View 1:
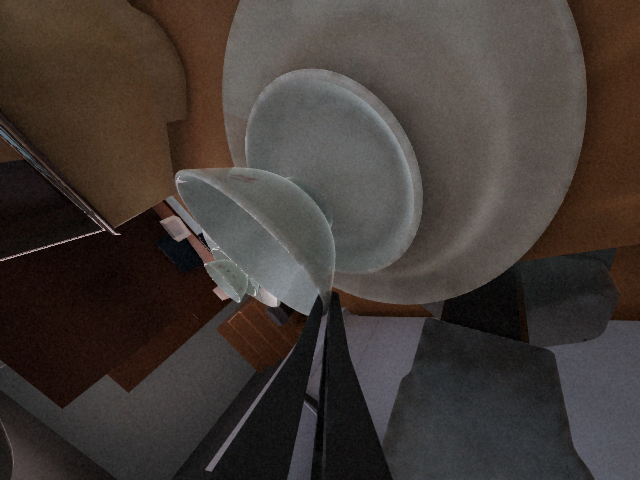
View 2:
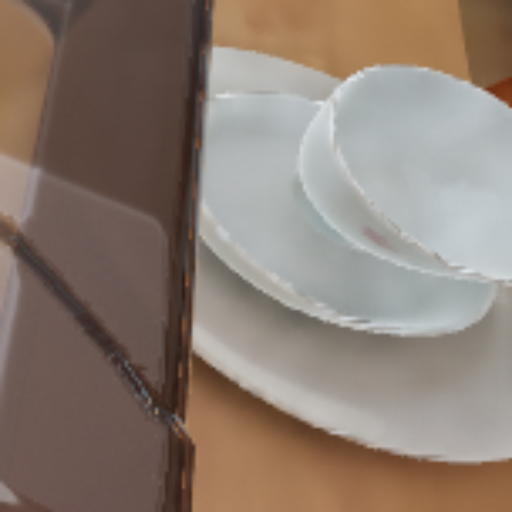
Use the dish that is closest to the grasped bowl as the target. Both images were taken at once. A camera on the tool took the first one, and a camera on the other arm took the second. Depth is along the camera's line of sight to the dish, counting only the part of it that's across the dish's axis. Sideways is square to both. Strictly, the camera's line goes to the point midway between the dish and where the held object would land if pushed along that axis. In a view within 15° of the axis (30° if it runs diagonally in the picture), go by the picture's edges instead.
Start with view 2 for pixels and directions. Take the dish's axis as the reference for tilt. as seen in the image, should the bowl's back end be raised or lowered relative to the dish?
it should be raised.
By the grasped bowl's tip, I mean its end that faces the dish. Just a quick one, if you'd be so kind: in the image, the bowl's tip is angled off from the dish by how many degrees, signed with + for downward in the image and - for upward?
-7°
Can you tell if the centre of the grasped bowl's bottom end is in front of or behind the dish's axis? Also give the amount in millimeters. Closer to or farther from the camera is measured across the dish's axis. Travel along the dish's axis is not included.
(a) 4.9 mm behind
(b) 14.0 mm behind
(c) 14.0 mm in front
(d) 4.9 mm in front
d
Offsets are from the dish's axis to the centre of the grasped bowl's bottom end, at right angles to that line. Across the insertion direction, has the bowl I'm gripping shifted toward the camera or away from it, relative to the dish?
It has shifted toward the camera.
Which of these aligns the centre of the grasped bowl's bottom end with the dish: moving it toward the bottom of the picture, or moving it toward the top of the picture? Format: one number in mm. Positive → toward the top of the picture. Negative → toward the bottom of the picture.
3.4
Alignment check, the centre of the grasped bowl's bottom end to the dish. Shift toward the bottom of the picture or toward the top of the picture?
Up
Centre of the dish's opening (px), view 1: [313, 201]
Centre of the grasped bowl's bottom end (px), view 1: [305, 206]
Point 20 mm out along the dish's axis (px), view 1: [296, 213]
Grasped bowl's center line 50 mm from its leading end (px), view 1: [258, 249]
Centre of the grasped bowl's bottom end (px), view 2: [340, 205]
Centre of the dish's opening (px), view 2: [332, 200]
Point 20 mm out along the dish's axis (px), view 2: [366, 184]
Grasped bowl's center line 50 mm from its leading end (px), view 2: [439, 173]
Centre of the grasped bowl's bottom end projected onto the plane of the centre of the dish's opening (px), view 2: [332, 208]
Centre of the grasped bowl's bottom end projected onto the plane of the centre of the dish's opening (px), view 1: [309, 204]
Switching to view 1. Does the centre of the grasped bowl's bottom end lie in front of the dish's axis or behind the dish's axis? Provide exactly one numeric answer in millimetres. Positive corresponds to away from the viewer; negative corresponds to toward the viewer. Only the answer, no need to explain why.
5.9
